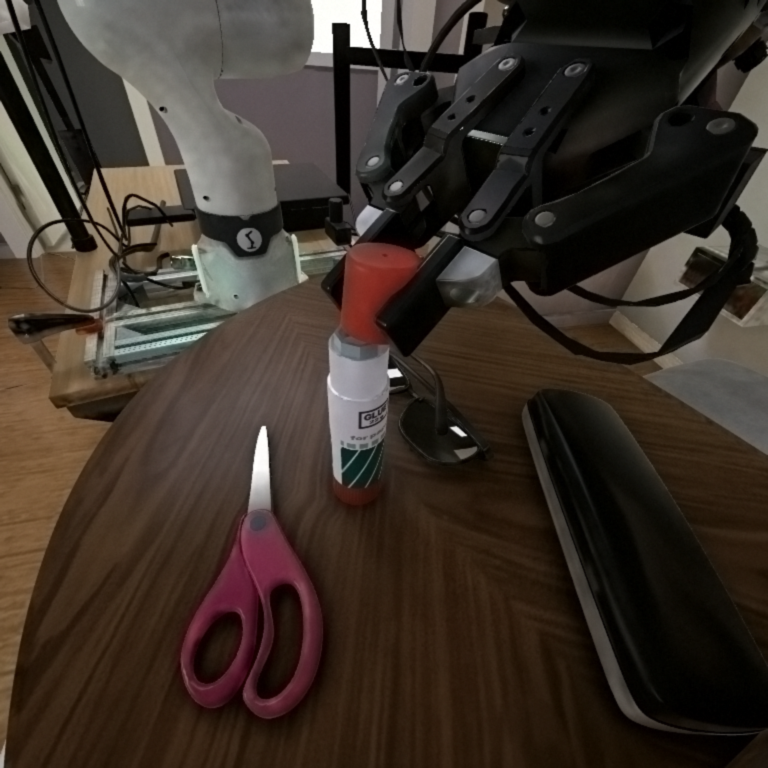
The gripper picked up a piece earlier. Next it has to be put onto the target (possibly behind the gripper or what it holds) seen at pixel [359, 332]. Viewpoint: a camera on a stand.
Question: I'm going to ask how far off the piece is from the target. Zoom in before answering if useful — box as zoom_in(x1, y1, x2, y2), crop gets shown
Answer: zoom_in(290, 230, 430, 370)
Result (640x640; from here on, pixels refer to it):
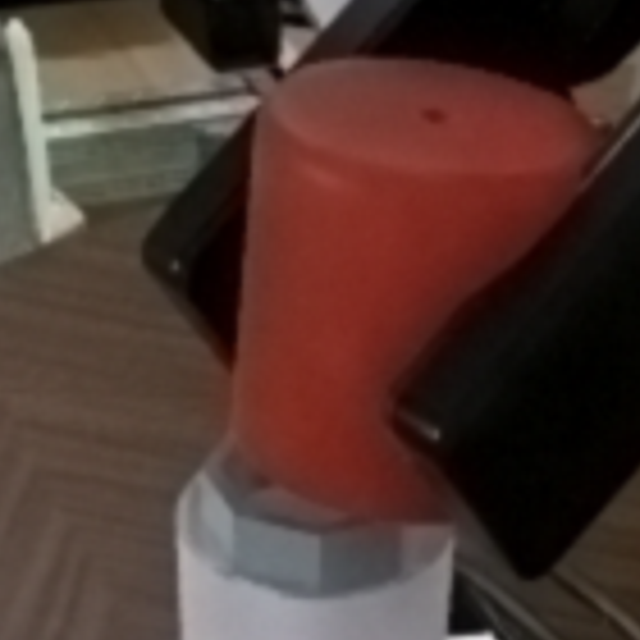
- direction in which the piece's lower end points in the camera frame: [-0.14, 0.78, 0.61]
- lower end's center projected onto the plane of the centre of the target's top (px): (392, 472)
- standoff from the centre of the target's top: 3.4 mm
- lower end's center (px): (394, 437)
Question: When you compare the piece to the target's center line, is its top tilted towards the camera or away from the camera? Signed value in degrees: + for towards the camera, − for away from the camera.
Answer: -3
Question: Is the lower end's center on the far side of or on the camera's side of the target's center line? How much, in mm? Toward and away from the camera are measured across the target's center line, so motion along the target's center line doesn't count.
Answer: 0.3 mm to the camera's side
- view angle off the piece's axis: 61 degrees
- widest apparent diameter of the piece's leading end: 326 px
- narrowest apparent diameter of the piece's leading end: 161 px
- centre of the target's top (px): (316, 467)
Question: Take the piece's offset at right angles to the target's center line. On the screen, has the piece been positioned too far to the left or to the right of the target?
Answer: It has been positioned too far to the right.
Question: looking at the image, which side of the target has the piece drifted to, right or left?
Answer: right
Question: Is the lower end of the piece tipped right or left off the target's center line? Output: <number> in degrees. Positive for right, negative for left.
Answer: -5
